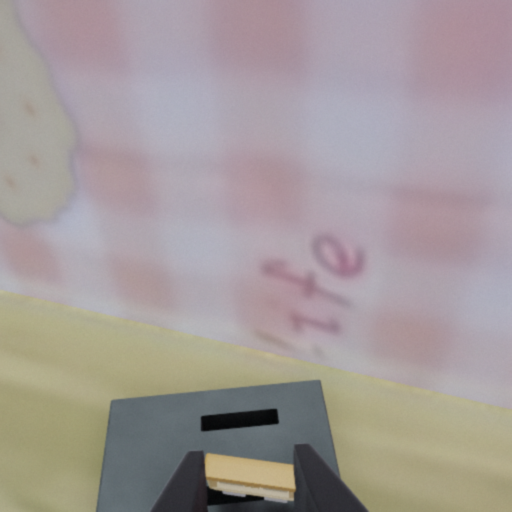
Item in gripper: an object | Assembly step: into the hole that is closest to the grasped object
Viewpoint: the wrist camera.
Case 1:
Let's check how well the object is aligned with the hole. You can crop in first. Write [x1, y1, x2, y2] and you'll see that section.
[160, 312, 360, 512]
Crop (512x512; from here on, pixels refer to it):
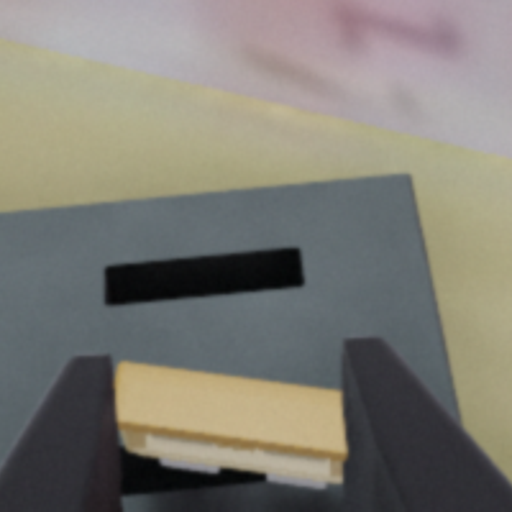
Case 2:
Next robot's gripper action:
Tilt the object's top 11 degrees away from the camera, pivoting on its leading end. Twist it 13 degrees counterclockwise, as seen from its top. Move the object 2.1 mm left and 2.2 mm away from the camera. Then slide it straight in.
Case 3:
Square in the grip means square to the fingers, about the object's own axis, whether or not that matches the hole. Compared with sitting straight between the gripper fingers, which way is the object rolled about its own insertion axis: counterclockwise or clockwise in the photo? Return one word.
clockwise
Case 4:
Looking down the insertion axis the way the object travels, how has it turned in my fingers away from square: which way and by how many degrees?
Clockwise, 12 degrees
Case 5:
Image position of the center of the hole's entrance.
(216, 461)
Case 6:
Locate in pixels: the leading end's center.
(243, 473)
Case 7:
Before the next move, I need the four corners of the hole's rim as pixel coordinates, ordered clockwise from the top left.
(105, 448), (323, 425), (329, 474), (106, 498)
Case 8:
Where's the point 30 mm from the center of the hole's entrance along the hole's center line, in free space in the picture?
(190, 264)
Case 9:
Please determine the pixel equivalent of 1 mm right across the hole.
11.7
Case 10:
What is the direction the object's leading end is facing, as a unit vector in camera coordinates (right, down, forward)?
[0.04, 0.62, 0.79]
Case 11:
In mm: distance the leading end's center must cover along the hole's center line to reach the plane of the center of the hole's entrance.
1.7 mm
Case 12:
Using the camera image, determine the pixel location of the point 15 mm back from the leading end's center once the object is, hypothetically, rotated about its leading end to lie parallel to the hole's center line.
(233, 383)
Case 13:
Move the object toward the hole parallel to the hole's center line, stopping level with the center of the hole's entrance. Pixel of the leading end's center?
(244, 483)
